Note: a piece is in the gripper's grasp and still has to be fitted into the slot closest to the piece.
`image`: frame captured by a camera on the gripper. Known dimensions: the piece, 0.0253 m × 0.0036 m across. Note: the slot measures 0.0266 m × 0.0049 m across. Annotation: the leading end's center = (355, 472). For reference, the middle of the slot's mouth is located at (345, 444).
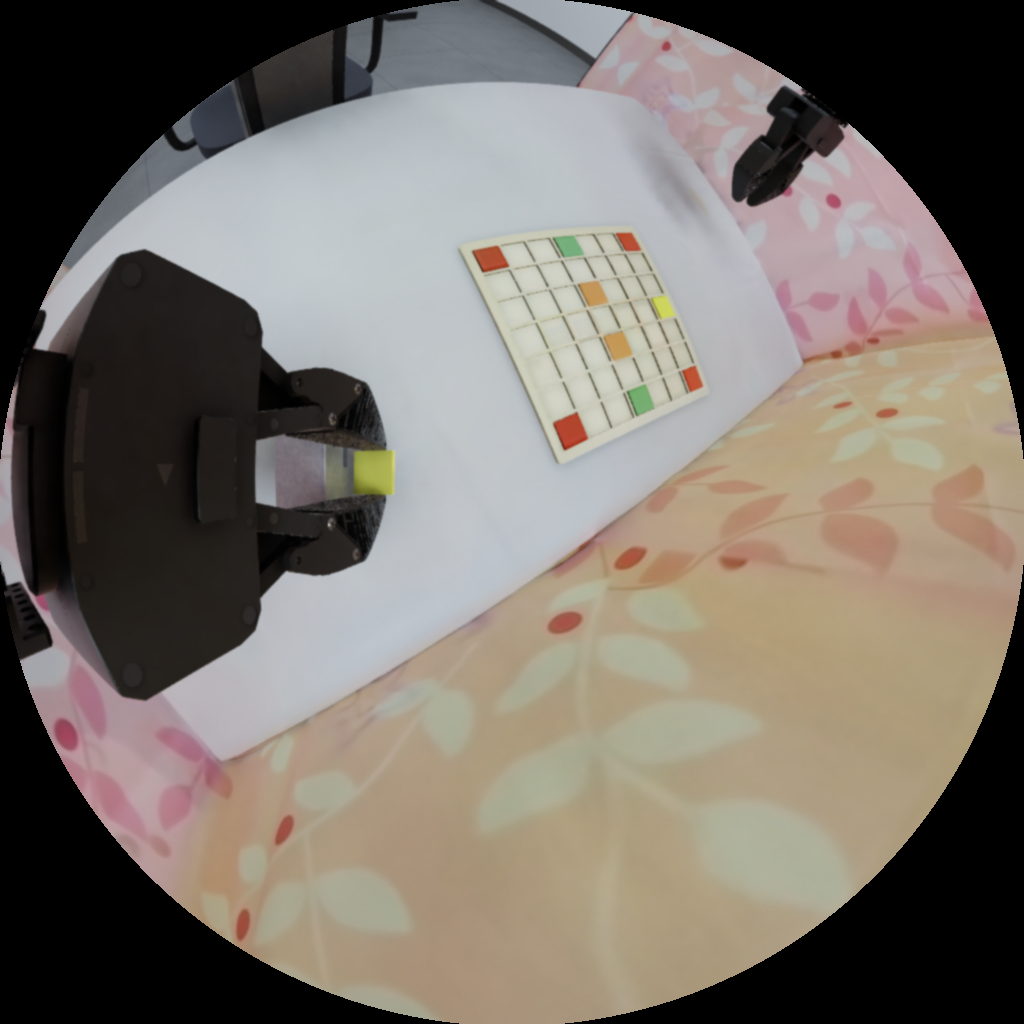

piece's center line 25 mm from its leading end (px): (392, 472)
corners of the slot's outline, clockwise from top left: (344, 421), (348, 422), (347, 467), (343, 467)
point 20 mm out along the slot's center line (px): (375, 442)
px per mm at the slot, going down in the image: 1.7
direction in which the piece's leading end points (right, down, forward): [-1.00, -0.03, 0.08]
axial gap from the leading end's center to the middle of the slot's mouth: 4.0 mm
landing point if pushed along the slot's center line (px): (349, 472)
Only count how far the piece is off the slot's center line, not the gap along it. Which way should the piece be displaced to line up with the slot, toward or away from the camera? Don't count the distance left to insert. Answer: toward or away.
toward
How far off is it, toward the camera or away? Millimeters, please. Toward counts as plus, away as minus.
-4.3 mm
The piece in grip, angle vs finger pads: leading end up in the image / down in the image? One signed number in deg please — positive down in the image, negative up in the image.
0
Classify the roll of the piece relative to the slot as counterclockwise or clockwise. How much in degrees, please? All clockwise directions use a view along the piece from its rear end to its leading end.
clockwise, 1°
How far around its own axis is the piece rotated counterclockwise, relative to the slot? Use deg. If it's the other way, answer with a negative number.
-1
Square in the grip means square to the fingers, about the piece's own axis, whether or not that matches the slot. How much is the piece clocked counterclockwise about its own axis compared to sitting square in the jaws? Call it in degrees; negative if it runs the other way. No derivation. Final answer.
-1
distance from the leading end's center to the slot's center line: 17.4 mm
